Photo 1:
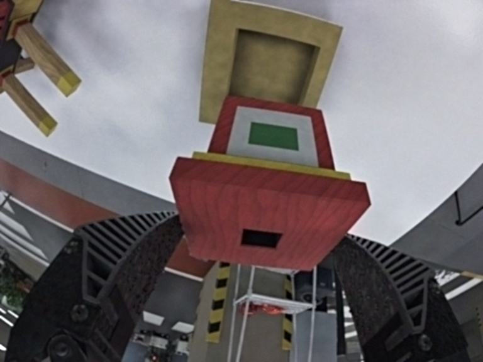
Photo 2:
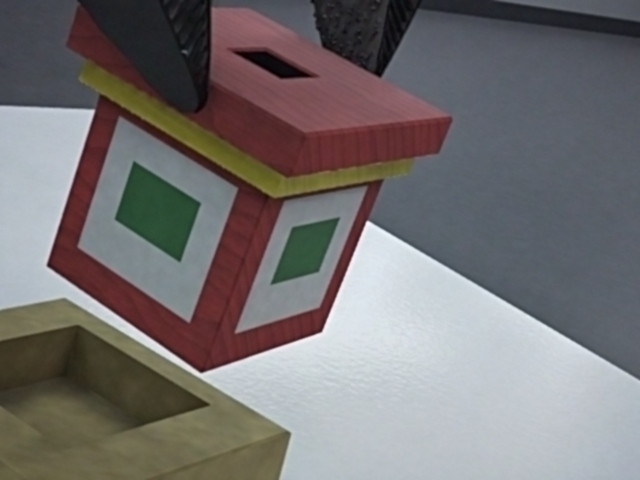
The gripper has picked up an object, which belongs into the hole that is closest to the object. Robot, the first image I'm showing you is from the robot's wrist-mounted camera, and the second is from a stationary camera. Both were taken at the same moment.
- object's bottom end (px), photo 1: [267, 138]
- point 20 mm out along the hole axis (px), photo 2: [85, 315]
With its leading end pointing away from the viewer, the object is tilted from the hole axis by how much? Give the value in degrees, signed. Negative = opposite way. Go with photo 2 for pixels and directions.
4
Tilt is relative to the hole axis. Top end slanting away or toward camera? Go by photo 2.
toward
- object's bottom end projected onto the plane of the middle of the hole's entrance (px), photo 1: [269, 112]
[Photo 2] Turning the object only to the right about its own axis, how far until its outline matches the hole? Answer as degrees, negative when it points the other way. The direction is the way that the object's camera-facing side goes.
-4
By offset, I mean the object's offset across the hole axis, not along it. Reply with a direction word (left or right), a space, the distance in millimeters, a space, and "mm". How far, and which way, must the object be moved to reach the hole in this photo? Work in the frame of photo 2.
left 25.5 mm
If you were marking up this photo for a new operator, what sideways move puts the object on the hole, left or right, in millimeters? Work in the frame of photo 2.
Left, 25.5 mm
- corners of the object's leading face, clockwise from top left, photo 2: [44, 266], [176, 239], [322, 334], [201, 375]
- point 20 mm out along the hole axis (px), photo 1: [269, 84]
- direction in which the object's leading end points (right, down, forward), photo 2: [-0.34, 0.87, 0.35]
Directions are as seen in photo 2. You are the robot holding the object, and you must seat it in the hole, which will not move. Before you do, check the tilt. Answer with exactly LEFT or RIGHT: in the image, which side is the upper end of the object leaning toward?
RIGHT
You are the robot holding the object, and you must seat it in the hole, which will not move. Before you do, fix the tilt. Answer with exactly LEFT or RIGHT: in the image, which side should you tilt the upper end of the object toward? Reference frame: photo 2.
LEFT
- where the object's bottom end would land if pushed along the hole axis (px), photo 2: [159, 423]
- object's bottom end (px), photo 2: [187, 301]
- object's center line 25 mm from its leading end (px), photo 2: [218, 217]
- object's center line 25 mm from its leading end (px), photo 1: [265, 167]
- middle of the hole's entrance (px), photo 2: [72, 380]
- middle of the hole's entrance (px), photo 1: [270, 74]
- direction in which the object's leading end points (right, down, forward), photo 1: [0.12, -0.77, 0.63]
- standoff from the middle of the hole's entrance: 36.2 mm
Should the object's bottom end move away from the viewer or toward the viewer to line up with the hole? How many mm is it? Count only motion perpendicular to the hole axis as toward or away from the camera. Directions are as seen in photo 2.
14.7 mm away
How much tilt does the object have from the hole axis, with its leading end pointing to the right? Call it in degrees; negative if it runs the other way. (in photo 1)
0
